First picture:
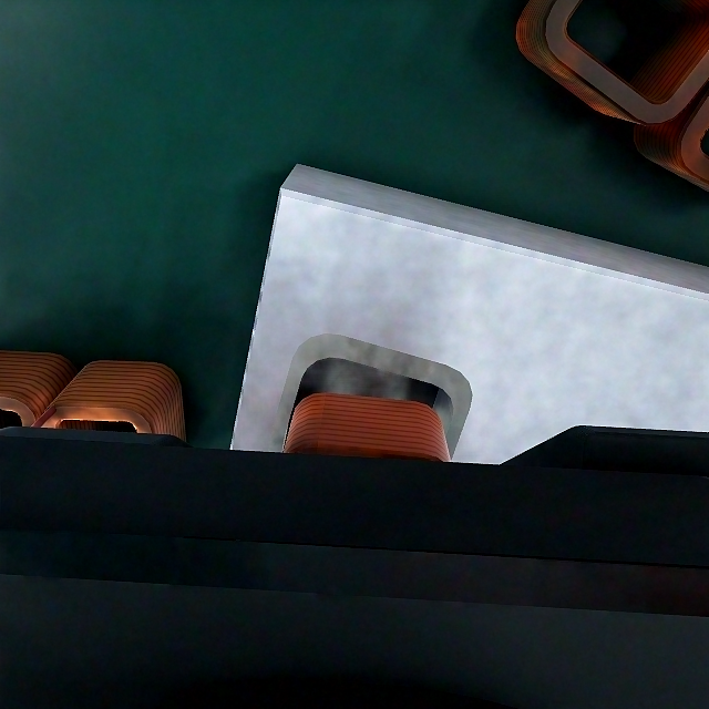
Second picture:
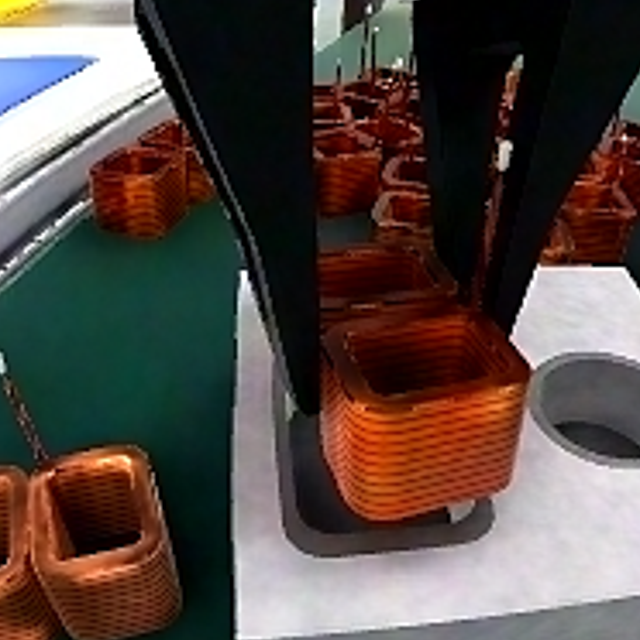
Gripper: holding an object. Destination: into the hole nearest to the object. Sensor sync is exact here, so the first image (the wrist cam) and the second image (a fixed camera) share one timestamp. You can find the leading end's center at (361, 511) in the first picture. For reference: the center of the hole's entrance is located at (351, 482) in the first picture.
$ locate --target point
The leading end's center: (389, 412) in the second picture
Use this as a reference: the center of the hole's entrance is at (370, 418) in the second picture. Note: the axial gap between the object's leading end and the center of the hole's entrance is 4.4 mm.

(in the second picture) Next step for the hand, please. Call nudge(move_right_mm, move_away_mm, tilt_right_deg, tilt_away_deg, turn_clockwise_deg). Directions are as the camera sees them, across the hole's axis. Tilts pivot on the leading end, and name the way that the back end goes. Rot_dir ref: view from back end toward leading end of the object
nudge(-3.6, 2.9, 1, -4, 11)
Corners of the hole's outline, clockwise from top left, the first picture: (304, 350), (463, 387), (391, 593), (254, 565)
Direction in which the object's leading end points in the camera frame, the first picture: [0.02, -0.34, 0.94]
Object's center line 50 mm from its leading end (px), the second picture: (403, 153)
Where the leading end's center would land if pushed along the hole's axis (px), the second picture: (387, 429)
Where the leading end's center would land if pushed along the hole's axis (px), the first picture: (361, 498)
